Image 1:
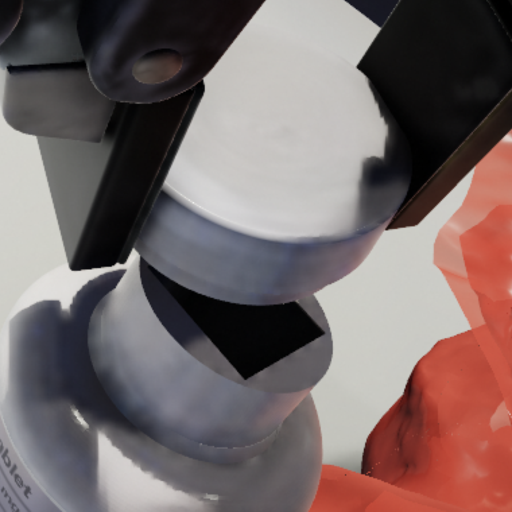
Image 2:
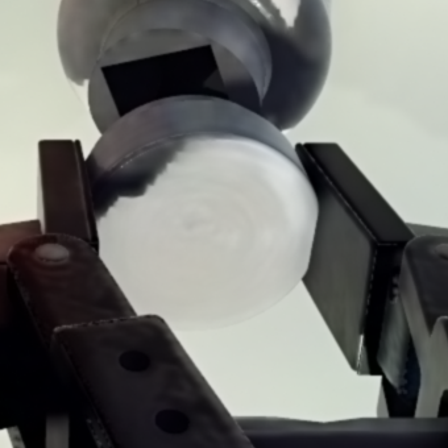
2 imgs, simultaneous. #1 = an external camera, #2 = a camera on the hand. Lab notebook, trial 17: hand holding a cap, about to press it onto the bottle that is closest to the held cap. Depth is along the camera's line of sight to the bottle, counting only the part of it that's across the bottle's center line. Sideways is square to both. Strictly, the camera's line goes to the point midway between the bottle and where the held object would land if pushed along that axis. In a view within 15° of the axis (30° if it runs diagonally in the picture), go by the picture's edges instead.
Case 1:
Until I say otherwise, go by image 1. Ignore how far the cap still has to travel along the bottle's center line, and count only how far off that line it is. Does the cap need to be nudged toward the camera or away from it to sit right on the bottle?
Toward it

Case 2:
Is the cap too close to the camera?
No.

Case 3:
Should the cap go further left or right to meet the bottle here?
right

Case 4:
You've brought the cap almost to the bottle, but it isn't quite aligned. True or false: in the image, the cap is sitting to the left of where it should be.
True

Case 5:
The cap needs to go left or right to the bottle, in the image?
Right

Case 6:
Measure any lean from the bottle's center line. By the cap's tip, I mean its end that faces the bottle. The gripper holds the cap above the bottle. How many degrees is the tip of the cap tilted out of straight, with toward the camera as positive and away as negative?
-15°

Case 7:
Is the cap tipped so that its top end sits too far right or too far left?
left

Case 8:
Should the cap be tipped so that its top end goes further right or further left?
right
